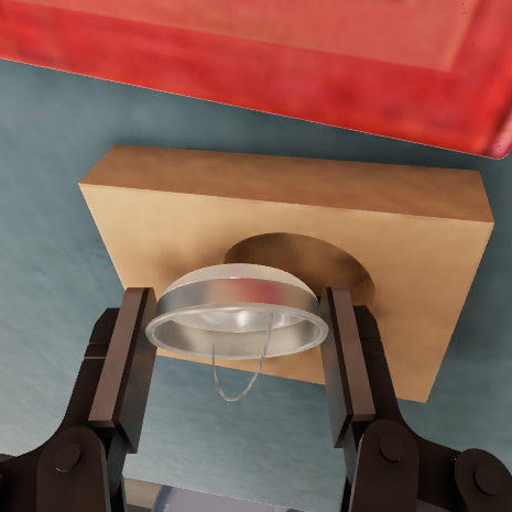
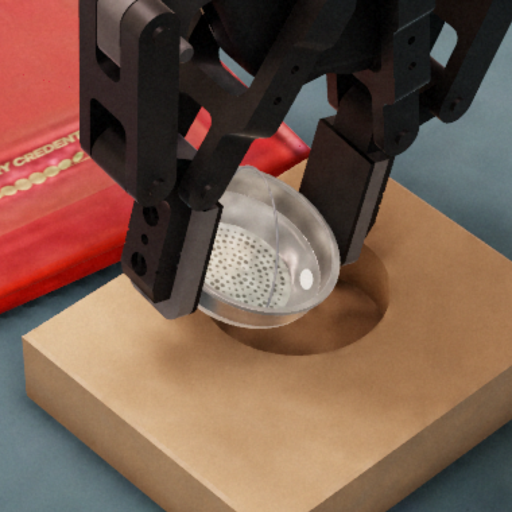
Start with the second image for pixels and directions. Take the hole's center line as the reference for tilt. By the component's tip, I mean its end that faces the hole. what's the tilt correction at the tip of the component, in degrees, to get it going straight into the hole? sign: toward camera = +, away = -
+4°
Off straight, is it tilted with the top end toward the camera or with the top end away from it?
Top toward
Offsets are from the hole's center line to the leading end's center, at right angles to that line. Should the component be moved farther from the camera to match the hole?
Yes
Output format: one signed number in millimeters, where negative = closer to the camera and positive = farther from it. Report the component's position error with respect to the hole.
-3.8
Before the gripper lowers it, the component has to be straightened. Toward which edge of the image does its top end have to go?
Left
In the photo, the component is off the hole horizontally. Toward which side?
The left side
